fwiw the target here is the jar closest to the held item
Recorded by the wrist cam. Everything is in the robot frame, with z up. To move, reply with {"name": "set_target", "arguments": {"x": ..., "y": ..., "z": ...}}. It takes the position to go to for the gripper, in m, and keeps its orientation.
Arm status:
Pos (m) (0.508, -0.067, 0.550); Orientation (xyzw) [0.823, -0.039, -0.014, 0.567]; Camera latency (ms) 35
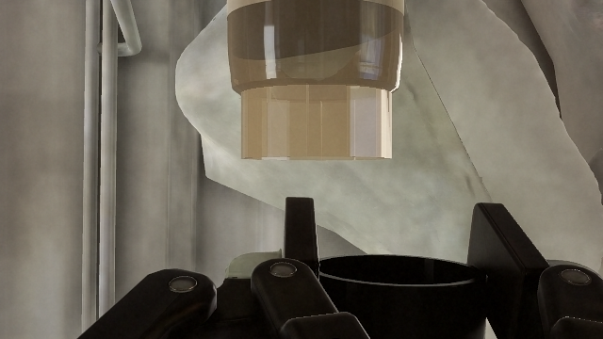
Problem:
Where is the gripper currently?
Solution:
(0.508, -0.067, 0.550)

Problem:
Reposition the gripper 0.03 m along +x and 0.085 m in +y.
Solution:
{"name": "set_target", "arguments": {"x": 0.538, "y": 0.018, "z": 0.550}}
